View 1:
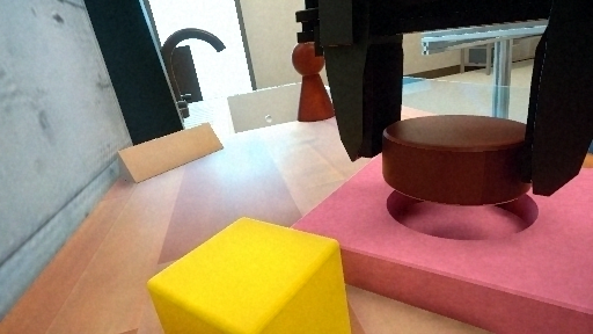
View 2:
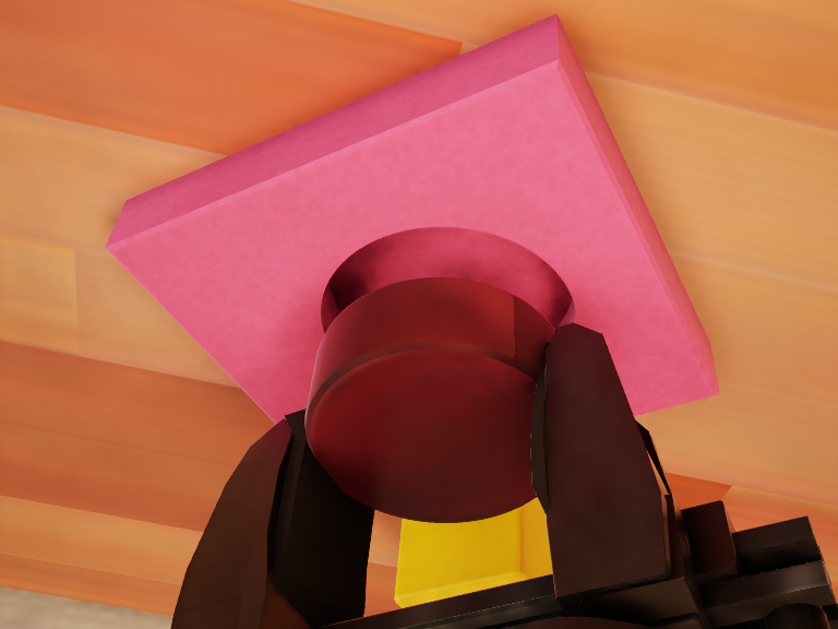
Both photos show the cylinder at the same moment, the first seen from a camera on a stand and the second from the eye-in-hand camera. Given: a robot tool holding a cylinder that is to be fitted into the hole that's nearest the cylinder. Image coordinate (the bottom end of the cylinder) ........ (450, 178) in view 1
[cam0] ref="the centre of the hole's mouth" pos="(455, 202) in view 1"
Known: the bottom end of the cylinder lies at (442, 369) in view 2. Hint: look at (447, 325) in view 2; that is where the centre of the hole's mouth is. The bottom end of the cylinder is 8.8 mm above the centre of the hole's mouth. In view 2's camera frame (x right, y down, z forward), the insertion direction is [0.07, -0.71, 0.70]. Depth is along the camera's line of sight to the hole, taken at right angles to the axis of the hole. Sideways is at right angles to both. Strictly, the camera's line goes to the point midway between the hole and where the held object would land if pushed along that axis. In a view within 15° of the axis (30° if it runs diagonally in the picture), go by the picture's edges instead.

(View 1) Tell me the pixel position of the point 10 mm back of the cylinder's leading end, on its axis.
(453, 148)
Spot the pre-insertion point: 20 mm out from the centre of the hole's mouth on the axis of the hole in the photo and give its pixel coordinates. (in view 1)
(455, 144)
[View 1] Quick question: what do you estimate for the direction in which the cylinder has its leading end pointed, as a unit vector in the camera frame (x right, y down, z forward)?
[0.09, 0.94, 0.33]
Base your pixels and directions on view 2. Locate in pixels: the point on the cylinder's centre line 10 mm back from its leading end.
(440, 413)
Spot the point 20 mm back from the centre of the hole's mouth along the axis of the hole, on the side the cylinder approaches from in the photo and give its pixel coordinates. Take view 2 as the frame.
(440, 415)
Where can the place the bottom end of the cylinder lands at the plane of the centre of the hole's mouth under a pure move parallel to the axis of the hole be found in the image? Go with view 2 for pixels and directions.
(445, 332)
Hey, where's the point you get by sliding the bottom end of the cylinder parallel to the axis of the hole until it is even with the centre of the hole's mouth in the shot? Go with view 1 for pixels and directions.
(450, 203)
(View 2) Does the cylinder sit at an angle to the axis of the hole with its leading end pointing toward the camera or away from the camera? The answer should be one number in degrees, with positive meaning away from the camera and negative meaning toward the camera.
4.1
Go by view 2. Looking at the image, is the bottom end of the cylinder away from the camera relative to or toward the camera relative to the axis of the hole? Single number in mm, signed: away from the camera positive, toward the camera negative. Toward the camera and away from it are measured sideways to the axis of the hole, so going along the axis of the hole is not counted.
1.8
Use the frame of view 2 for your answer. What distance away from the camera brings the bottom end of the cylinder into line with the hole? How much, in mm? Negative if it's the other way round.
-1.8
